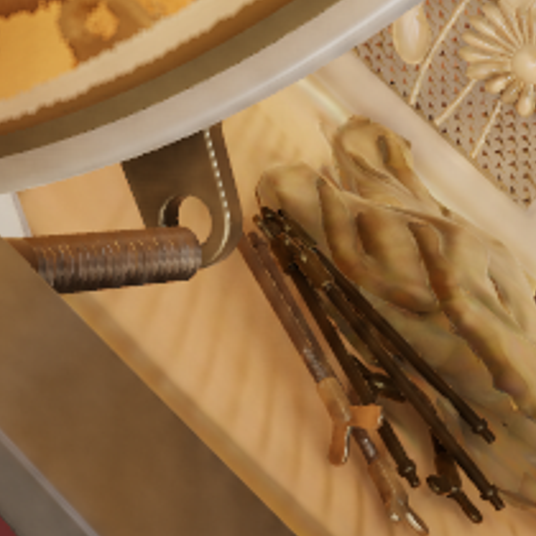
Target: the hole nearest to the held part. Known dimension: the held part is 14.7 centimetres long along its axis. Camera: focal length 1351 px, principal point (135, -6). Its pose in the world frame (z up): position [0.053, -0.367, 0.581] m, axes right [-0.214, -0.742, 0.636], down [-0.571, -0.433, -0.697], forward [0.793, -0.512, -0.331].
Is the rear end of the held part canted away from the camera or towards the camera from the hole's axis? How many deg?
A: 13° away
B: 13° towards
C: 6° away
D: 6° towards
A
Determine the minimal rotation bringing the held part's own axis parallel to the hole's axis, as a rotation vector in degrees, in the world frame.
[7, 5, 12]
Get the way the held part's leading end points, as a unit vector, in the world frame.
[0.37, -0.92, 0.15]
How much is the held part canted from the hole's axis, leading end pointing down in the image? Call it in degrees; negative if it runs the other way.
6
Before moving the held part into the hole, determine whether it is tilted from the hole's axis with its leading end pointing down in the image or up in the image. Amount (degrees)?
Down, 6°
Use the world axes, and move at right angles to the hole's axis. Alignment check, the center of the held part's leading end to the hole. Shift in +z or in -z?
-z
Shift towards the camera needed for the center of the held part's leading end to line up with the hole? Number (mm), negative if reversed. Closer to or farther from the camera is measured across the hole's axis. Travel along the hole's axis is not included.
-5.4
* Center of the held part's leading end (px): (185, 252)
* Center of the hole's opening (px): (186, 222)
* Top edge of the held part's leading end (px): (181, 225)
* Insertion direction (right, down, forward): [0.50, 0.04, 0.87]
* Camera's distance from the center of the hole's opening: 17.4 cm
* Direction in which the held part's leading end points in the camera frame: [0.70, 0.08, 0.71]
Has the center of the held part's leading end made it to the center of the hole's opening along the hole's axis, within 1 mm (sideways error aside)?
No
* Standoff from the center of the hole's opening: 12.0 mm
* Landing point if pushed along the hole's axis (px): (230, 240)
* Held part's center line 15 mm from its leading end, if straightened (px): (121, 270)
